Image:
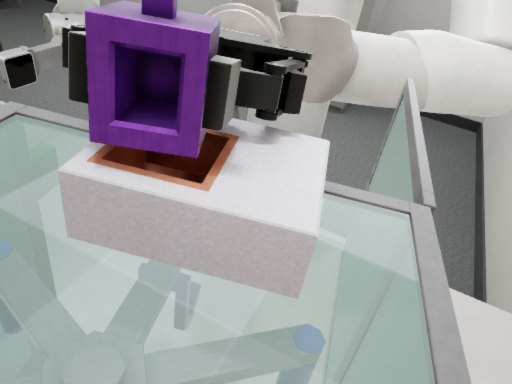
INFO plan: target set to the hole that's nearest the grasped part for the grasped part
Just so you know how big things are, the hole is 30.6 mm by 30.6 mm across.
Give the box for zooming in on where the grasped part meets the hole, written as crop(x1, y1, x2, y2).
crop(60, 0, 330, 270)
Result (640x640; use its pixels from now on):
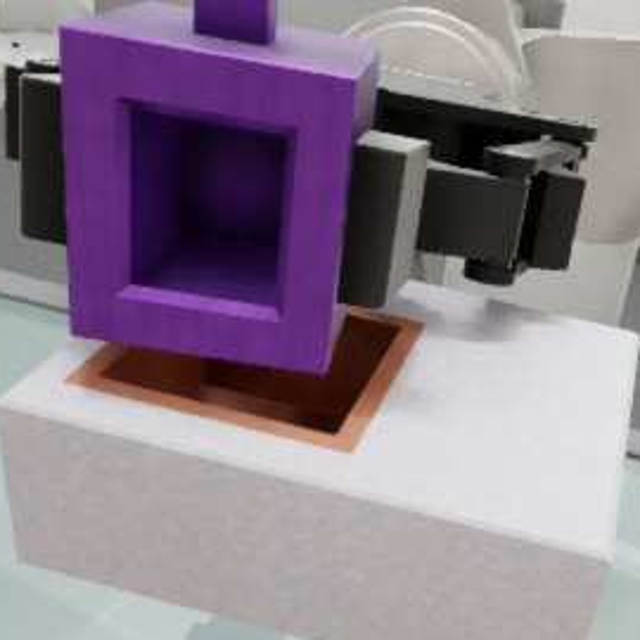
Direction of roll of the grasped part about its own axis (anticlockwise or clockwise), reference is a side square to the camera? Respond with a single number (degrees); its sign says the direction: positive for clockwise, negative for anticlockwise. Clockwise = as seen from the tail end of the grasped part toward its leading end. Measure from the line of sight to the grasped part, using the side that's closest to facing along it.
11.8
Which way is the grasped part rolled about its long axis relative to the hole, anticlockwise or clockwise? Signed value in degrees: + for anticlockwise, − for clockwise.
10.3
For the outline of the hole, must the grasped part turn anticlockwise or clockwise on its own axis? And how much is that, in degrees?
clockwise, 10.3°
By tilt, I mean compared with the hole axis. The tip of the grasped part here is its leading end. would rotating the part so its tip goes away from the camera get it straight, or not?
yes
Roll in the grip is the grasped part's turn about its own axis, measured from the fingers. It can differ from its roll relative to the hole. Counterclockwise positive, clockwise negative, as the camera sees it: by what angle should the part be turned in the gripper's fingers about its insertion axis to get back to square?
-6.7°
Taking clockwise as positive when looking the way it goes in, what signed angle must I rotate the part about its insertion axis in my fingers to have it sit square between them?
6.7°
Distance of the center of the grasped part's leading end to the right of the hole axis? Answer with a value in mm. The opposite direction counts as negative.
-4.7
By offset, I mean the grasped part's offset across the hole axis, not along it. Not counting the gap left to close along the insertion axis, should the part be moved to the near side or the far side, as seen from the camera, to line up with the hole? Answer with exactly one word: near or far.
near
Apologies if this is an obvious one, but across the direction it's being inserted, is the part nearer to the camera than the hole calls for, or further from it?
further
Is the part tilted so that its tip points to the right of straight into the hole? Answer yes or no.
no
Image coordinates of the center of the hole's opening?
(262, 349)
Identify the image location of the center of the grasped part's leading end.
(227, 311)
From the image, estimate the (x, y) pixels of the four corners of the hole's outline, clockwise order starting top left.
(96, 376), (203, 280), (401, 327), (335, 435)
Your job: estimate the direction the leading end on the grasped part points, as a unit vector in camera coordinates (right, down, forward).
[-0.17, 0.86, 0.49]
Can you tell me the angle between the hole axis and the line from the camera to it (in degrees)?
60.3°
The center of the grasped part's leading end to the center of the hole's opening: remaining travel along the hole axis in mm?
4.7 mm
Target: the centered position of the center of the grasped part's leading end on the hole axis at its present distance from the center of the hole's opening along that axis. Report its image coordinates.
(263, 318)
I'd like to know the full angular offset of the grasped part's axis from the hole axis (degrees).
5.4°
